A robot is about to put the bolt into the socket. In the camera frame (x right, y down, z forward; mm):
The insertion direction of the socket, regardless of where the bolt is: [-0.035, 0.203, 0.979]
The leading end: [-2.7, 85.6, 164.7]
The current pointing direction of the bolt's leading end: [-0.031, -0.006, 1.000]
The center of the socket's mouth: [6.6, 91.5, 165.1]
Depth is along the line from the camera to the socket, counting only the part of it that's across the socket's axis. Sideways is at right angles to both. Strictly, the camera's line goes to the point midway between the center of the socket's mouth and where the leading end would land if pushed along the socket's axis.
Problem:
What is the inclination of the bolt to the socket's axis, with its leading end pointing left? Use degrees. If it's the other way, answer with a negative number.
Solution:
-2
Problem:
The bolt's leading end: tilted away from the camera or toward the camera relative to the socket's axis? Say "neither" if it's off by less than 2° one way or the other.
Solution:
toward
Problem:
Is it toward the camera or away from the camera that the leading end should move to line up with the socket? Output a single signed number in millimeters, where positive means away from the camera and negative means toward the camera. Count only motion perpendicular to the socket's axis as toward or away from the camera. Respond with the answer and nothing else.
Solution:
7.0
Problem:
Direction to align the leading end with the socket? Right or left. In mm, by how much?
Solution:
8.3 mm right
